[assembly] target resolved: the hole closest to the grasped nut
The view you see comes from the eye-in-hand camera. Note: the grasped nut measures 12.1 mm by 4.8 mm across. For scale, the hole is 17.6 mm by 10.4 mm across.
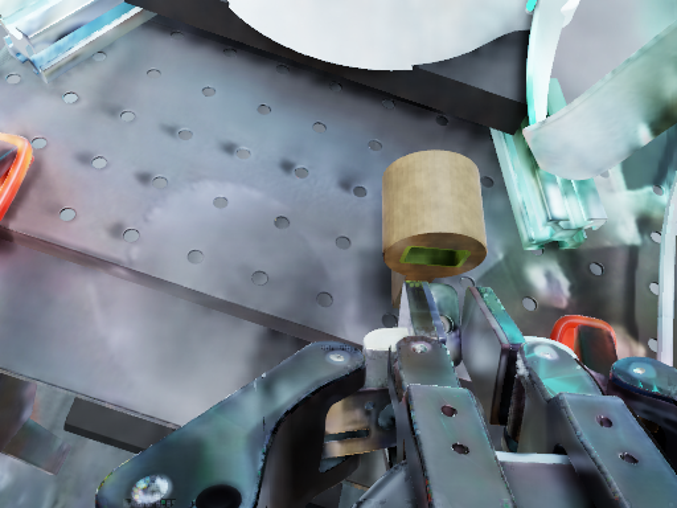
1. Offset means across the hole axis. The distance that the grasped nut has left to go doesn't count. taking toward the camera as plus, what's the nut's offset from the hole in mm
-2 mm

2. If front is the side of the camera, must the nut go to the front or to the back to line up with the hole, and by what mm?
To the front, 2 mm.

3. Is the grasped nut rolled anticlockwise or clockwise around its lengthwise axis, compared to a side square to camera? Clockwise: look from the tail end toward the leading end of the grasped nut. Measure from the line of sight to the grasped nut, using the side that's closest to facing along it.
Clockwise

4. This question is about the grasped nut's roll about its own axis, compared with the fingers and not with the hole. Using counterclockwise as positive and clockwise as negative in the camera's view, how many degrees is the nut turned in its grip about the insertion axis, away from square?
-9°

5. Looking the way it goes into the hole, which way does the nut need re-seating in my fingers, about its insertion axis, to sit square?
Counterclockwise

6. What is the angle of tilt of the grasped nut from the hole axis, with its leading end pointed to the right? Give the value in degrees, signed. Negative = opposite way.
0

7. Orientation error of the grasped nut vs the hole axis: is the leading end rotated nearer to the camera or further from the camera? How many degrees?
Nearer, 6°

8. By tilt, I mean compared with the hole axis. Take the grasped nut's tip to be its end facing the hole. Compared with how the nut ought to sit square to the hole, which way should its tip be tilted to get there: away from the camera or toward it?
Away from the camera

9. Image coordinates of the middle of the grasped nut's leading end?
(436, 285)

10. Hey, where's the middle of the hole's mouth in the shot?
(434, 257)

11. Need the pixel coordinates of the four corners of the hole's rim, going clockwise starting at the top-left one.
(411, 246), (467, 251), (456, 266), (402, 262)

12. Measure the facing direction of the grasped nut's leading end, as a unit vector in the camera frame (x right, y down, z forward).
[0.00, -0.93, 0.37]

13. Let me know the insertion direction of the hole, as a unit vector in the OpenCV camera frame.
[0.02, -0.89, 0.46]

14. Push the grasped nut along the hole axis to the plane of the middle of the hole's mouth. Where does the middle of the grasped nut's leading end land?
(434, 260)
